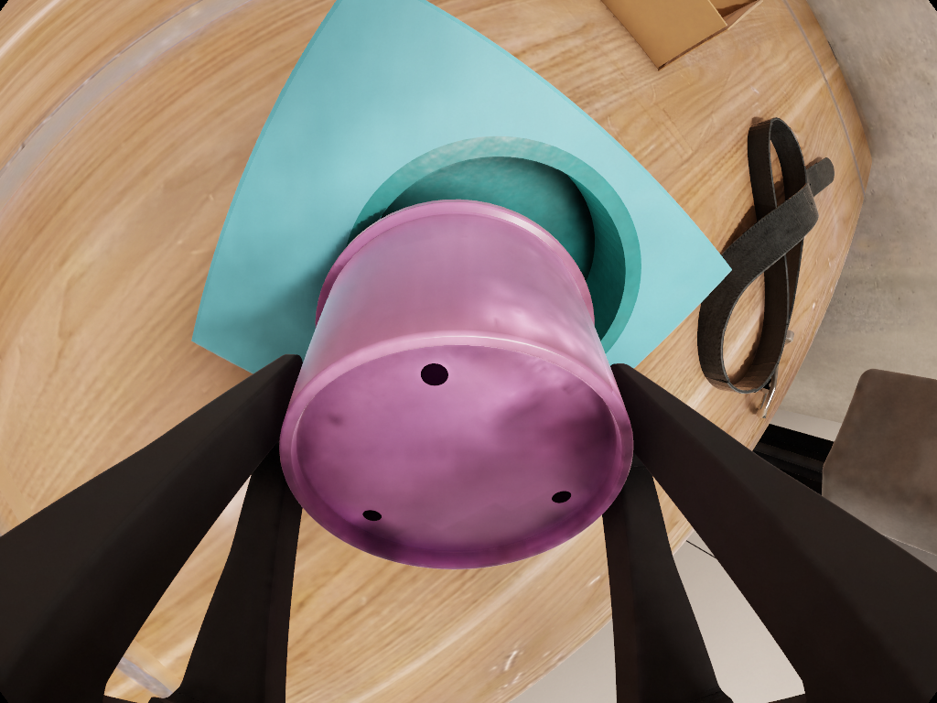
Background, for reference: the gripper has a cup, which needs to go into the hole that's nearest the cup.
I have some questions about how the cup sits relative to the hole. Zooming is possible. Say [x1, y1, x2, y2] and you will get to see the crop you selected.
[170, 60, 680, 570]
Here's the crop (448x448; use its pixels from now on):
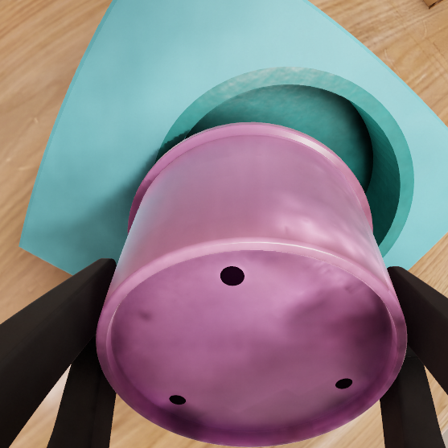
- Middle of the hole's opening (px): (287, 205)
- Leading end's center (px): (250, 244)
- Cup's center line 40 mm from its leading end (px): (252, 374)
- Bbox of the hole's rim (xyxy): [166, 85, 400, 293]
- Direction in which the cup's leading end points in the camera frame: [-0.03, -0.53, 0.84]
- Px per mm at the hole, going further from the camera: 3.2
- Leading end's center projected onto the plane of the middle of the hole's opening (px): (249, 218)
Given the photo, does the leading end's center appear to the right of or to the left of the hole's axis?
Left
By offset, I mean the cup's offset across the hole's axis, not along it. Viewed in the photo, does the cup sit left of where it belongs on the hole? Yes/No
Yes
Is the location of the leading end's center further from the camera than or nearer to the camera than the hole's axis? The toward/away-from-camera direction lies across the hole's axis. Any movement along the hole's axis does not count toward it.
Further
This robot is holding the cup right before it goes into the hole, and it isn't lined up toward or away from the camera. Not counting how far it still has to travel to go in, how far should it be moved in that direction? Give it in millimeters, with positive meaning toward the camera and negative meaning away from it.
+2.8 mm
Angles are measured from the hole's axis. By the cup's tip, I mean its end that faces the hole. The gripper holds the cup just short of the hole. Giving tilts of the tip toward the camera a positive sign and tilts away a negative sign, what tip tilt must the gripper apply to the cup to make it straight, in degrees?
+4°
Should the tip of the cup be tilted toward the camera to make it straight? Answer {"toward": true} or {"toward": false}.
{"toward": true}
